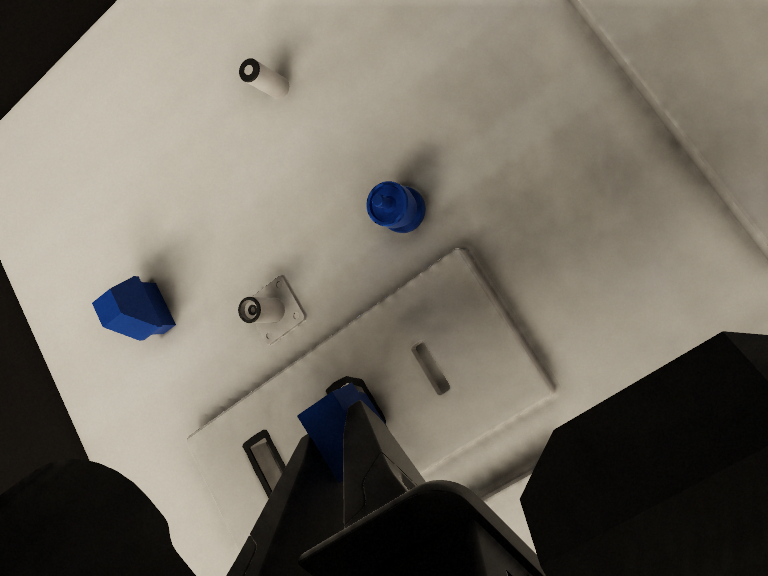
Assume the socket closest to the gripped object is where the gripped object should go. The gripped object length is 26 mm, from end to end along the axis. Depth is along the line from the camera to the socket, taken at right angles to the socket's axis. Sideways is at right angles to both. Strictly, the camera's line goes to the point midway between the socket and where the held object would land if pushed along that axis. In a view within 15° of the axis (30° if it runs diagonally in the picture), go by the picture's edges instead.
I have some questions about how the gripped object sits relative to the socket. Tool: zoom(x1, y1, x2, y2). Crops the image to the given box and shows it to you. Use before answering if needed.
zoom(280, 320, 440, 480)
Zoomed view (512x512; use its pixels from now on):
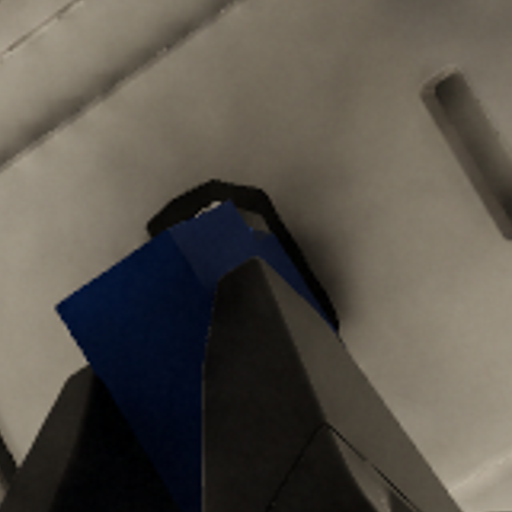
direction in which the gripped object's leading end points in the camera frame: [0.29, -0.02, 0.96]
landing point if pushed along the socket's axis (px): (296, 305)
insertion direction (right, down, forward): [0.38, 0.03, 0.92]
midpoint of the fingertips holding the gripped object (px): (196, 356)
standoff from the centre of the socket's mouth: 5 mm
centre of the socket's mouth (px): (249, 291)
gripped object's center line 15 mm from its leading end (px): (221, 347)
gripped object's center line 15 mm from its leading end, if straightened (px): (205, 337)
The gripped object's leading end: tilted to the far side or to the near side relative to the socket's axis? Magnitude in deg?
far side, 4°
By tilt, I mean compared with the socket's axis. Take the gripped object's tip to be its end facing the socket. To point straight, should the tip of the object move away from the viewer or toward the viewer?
toward
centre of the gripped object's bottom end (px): (275, 313)
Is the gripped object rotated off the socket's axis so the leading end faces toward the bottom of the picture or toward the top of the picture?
up
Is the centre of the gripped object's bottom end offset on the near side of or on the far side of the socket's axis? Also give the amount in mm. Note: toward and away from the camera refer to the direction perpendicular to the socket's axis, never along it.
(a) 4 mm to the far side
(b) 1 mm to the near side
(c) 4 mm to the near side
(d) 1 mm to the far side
c
